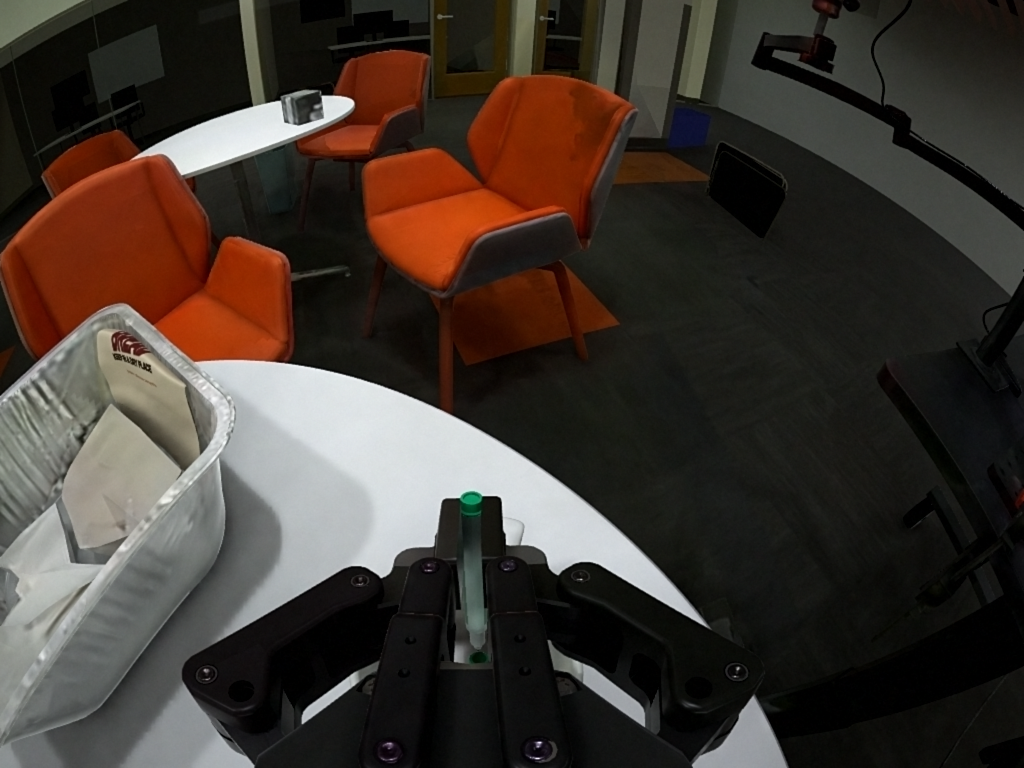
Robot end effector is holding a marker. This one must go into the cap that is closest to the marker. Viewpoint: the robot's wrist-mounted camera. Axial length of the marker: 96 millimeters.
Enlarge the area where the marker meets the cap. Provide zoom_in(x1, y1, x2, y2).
zoom_in(420, 610, 520, 710)
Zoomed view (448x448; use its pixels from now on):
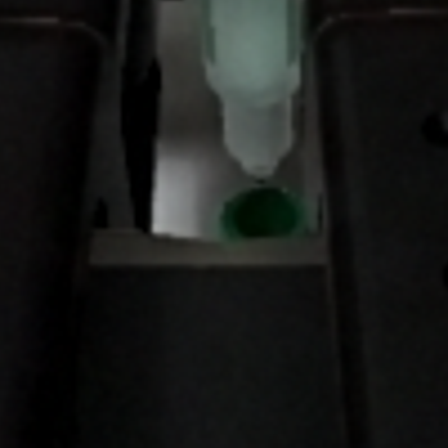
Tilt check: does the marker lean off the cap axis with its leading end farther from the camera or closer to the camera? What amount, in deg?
farther, 8 degrees
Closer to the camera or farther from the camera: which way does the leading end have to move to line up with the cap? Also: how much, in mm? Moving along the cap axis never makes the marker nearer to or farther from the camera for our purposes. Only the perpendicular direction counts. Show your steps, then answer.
Leading end at (261, 181), cap at (265, 218)
Gap along the axis ≈ 4.0 mm
Pushed straight in, it lands at (262, 203)
Its miss has a component of 14.3 px farther from the camera
Scale that way ≈ 6.59 px/mm
Offset = 14.3 / 6.59 = 2.2 mm
=> closer, 2.2 mm
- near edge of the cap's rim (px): (266, 242)
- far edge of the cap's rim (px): (263, 194)
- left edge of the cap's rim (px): (231, 218)
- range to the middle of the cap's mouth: 23.1 cm
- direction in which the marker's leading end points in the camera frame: [-0.02, 0.92, 0.39]
